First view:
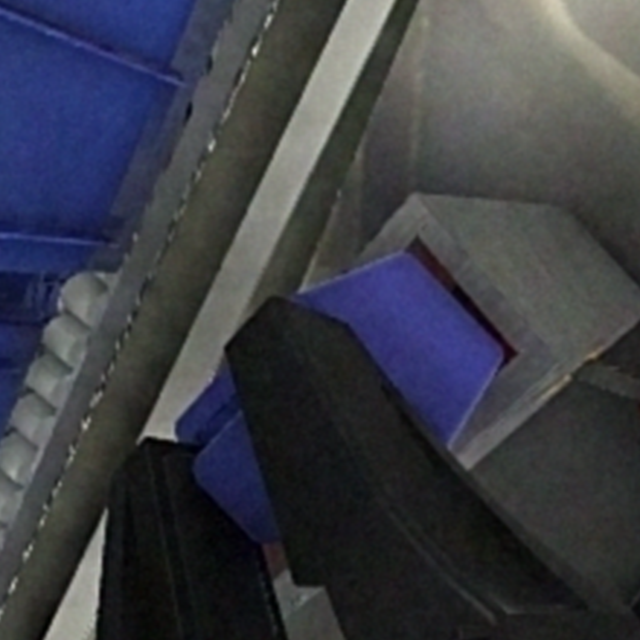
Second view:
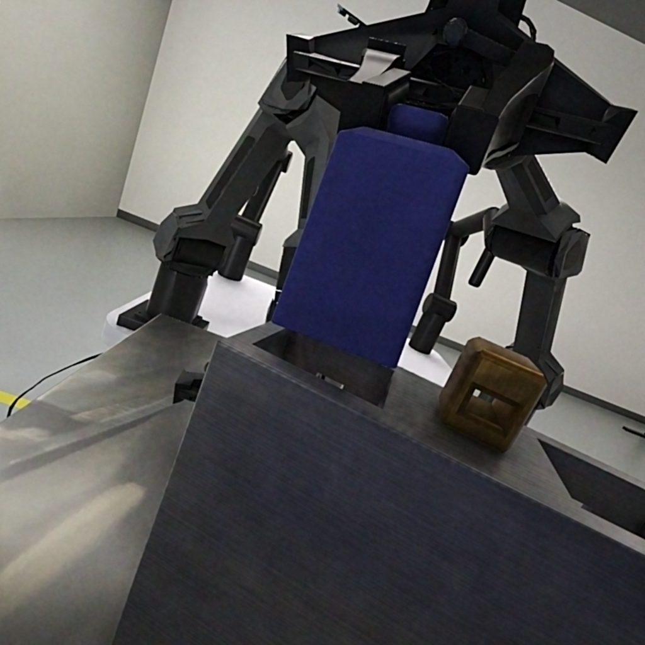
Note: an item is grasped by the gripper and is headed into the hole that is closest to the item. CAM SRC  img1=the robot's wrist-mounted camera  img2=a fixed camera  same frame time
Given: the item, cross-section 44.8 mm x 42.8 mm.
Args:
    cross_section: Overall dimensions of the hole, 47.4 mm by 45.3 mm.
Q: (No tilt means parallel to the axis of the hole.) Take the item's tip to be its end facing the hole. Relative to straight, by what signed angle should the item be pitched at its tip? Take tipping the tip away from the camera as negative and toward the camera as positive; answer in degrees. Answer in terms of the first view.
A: +9.4°

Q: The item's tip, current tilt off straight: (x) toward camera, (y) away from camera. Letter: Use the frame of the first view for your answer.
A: y

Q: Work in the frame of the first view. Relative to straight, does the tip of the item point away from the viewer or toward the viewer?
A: away

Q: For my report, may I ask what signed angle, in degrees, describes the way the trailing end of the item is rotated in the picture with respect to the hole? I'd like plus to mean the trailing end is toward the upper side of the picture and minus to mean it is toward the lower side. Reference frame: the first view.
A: -8.5°

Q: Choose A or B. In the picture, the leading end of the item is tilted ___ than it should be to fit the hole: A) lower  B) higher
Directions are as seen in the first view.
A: B
